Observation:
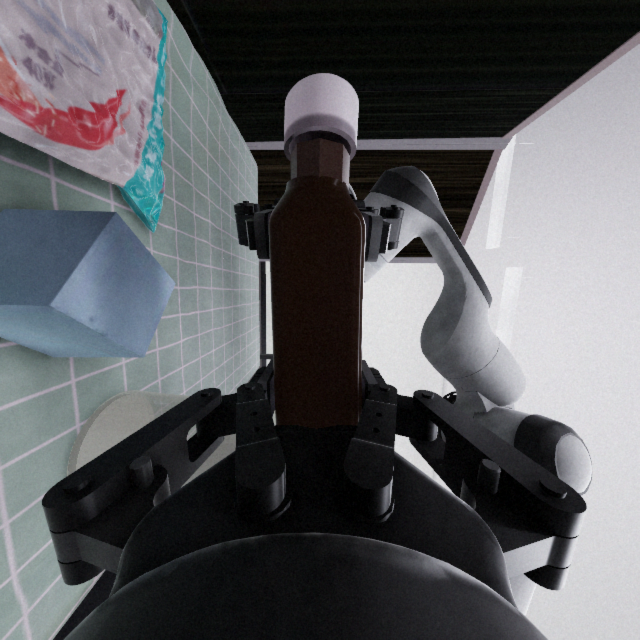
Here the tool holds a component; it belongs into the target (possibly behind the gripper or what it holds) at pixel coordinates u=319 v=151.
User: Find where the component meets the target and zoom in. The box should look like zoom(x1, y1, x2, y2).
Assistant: zoom(180, 60, 440, 320)
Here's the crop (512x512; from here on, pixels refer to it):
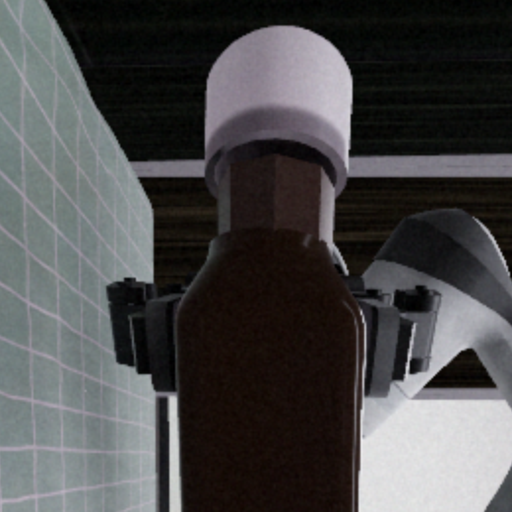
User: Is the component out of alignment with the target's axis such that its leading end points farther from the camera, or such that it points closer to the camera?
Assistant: Closer
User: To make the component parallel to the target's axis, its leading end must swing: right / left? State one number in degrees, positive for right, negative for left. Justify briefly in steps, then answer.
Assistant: Leading end at (276, 187)
50 mm back along its center line: (273, 385)
If it were straight, that would be at (272, 384)
The difference has a component of 1.7 px right
At about 3.57 px/mm, that's 1.7 / 3.57 = 0.5 mm
Its back end leans asin(0.5 / 50) = 1° that way, so its leading end points left
=> 1
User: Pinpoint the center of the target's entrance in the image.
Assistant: (275, 179)
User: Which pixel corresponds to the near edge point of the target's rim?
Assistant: (276, 138)
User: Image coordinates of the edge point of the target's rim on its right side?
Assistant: (336, 181)
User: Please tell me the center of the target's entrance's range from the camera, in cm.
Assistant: 14.6 cm
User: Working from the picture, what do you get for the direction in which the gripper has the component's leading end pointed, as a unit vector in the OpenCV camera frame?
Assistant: [0.01, -0.98, -0.19]
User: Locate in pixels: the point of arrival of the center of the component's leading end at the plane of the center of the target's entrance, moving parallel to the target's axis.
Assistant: (276, 179)
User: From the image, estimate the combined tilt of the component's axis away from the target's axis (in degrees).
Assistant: 3°
